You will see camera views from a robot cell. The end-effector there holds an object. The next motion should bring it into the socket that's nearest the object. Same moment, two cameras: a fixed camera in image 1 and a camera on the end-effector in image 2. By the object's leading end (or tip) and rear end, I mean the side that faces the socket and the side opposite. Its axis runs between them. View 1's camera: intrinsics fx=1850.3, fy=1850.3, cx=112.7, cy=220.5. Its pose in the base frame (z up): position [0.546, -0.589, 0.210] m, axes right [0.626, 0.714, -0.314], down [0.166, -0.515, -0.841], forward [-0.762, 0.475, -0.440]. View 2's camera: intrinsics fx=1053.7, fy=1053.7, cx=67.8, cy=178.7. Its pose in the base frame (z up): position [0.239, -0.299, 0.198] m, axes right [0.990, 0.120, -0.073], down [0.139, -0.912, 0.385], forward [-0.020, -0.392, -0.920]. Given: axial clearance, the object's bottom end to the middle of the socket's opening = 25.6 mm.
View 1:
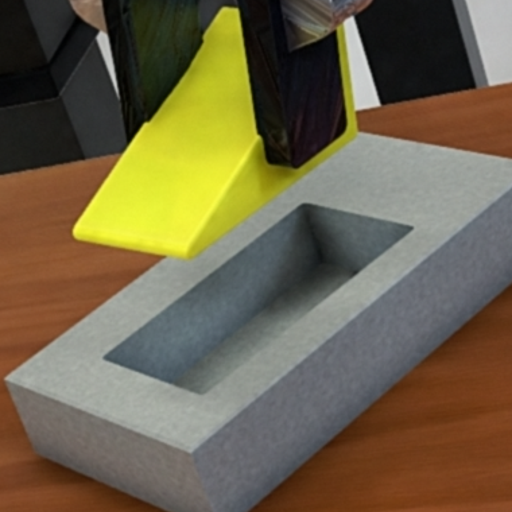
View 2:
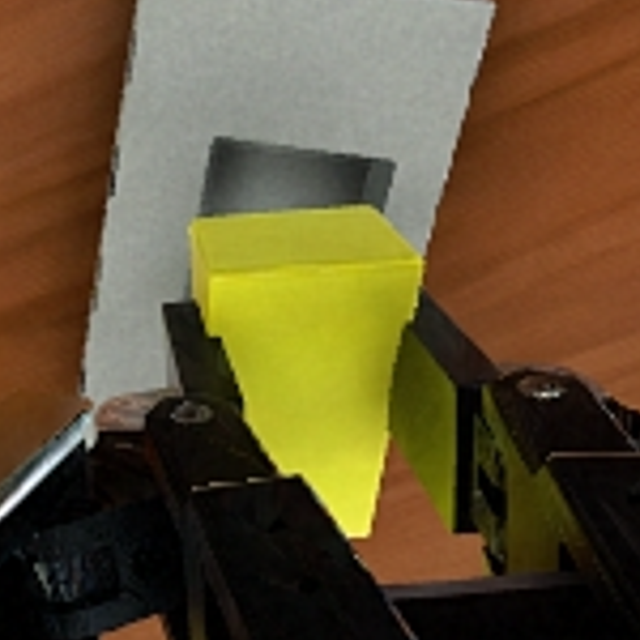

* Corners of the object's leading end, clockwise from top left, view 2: (188, 215), (372, 202), (372, 528), (203, 538)
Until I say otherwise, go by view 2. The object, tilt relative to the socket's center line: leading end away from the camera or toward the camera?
Away
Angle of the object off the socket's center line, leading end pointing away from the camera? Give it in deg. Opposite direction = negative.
6
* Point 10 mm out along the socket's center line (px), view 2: (276, 328)
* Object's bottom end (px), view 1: (220, 187)
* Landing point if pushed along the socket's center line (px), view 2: (268, 303)
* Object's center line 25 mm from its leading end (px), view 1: (200, 72)
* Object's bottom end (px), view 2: (283, 378)
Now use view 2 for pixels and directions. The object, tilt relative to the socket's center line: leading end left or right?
Left
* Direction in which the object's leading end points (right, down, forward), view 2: [0.00, -0.26, 0.96]
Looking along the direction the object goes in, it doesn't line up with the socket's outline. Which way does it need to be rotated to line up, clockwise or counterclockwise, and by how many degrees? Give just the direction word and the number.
clockwise 11
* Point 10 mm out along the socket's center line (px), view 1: (245, 252)
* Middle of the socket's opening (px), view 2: (270, 301)
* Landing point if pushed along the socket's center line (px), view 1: (256, 293)
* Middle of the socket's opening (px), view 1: (258, 292)
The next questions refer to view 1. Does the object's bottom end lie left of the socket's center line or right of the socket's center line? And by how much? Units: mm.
Left, 0.6 mm
